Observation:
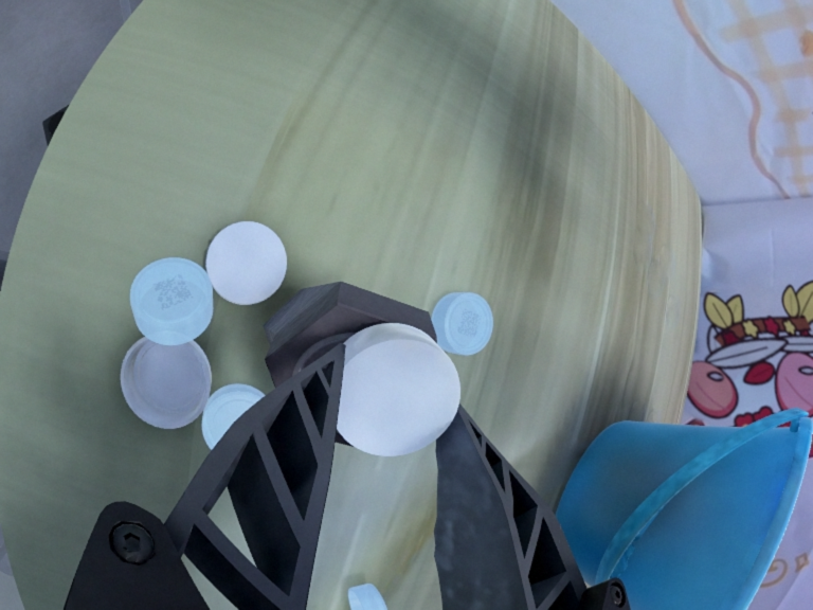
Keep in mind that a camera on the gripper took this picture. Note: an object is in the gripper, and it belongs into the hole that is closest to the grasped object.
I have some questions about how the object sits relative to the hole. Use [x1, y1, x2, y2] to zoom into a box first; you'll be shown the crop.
[200, 210, 550, 560]
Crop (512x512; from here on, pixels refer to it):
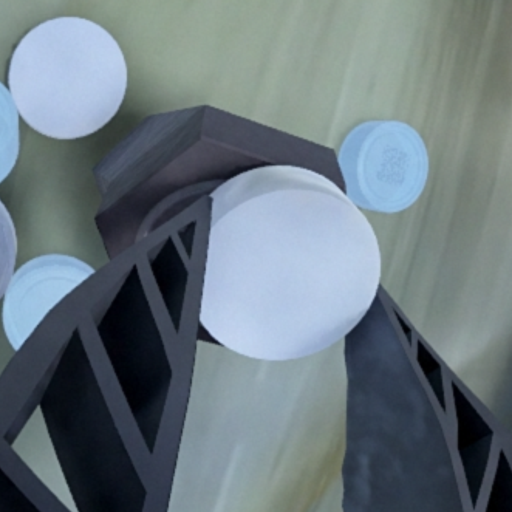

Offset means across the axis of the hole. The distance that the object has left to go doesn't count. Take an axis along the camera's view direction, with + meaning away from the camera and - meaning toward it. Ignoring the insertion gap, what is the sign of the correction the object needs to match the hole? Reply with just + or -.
+

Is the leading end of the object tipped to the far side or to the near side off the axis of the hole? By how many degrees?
12° to the far side

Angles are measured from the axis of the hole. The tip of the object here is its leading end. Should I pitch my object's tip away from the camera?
No.

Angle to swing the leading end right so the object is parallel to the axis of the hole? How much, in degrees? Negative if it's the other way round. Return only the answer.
8

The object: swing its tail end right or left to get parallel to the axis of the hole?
left
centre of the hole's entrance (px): x=229, y=263
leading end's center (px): x=275, y=251
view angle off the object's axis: 27°
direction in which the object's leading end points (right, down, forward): [-0.23, -0.22, 0.95]
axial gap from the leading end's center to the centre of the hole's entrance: 5 mm
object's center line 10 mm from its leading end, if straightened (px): x=278, y=287
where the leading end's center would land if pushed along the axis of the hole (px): x=273, y=234
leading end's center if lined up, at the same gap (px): x=229, y=280
